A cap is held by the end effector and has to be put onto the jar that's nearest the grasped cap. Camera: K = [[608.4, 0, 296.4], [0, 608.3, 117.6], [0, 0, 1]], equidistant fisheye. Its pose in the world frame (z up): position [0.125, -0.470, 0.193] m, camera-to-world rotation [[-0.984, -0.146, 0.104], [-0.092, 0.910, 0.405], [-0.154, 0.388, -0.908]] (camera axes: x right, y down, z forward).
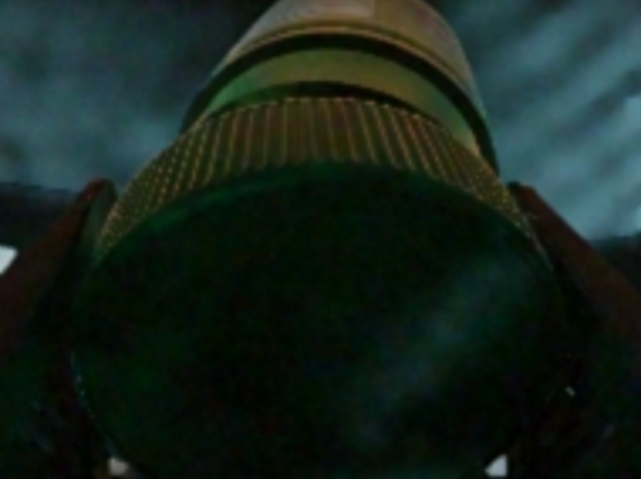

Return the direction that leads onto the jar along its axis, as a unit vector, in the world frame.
[0.00, 0.00, -1.00]
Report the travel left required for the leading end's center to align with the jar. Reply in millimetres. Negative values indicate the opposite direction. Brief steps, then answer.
Leading end at (314, 304), jar at (323, 244)
Gap along the axis ≈ 15.2 mm
Pushed straight on, it lands at (325, 248)
Its miss has a component of 3.4 px right
Scale that way ≈ 5.75 px/mm
Offset = 3.4 / 5.75 = 0.6 mm
Answer: 0.6
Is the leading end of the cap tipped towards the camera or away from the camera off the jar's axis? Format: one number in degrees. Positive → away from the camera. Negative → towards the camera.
4
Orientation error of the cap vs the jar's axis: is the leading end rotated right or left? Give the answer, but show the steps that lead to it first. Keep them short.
Leading end at (314, 304)
20 mm back along its center line: (321, 399)
If it were straight, that would be at (293, 402)
The difference has a component of 26.2 px right
At about 7.82 px/mm, that's 26.2 / 7.82 = 3.4 mm
Its tail end leans asin(3.4 / 20) = 10° that way, so its leading end points left
Answer: Left
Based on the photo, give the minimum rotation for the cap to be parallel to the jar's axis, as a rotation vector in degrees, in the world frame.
[-3, 10, 0]
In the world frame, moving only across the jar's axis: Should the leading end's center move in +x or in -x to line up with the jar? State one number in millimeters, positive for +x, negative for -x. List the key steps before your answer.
Move right ≈ -0.6 mm, along [-1.00, 0.05, 0.00]
Move away from the camera ≈ -0.7 mm, along [0.05, 1.00, 0.00]
x: -0.6 × -1.0 + -0.7 × 0.05 = 0.6 mm
Answer: 0.6
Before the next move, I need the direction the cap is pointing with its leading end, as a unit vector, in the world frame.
[0.17, 0.06, -0.98]
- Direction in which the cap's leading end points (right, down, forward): [-0.02, -0.36, 0.93]
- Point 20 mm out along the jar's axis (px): (306, 321)
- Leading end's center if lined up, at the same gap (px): (311, 300)
